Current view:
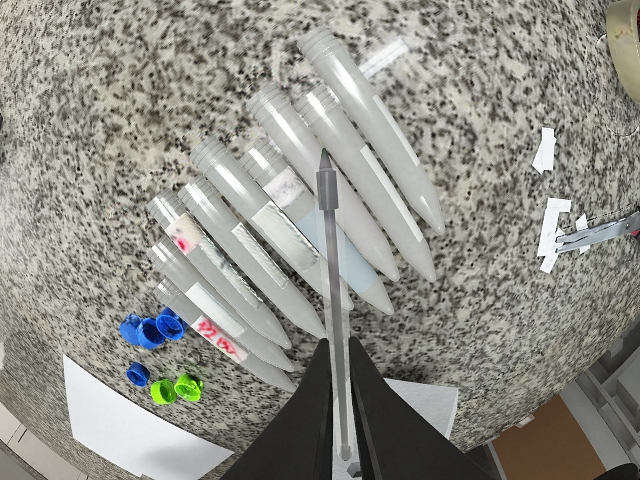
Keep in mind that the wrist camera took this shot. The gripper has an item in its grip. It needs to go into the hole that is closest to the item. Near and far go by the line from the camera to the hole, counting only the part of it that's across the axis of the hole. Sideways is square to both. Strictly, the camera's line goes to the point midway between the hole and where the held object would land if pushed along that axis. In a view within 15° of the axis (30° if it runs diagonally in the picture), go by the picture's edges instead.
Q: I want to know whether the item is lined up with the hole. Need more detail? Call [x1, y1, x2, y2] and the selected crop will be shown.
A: [300, 380, 400, 480]
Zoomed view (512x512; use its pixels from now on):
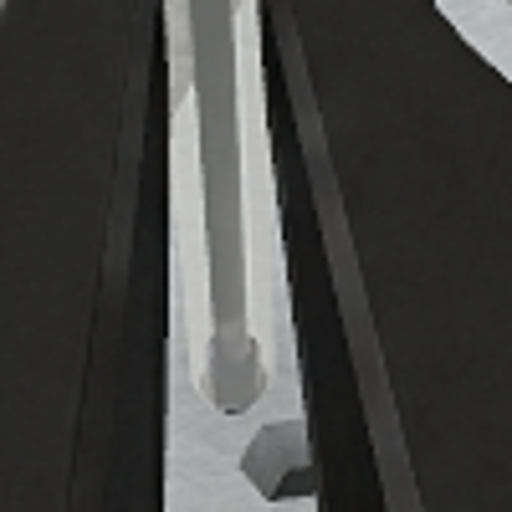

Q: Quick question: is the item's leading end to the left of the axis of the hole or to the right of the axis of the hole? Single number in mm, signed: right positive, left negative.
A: -1.7

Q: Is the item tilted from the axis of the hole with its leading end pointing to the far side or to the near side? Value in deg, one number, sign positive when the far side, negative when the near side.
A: -2

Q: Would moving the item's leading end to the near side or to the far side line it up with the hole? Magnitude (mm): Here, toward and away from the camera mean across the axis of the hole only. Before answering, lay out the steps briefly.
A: Leading end at (233, 390), hole at (291, 459)
Gap along the axis ≈ 13.9 mm
Pushed straight in, it lands at (261, 439)
Its miss has a component of 31.1 px to the far side
Scale that way ≈ 7.81 px/mm
Offset = 31.1 / 7.81 = 4.0 mm
=> 4.0 mm to the near side

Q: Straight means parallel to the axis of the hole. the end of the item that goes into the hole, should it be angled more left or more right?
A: right

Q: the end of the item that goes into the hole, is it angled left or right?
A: left

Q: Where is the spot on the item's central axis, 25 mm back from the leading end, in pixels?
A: (226, 254)

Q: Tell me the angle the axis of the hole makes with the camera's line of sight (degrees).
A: 25

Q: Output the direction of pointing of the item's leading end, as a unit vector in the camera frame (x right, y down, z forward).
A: [0.08, 0.96, 0.27]

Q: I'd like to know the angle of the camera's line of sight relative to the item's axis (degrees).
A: 31

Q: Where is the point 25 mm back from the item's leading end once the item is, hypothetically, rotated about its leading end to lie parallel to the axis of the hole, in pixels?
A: (173, 282)
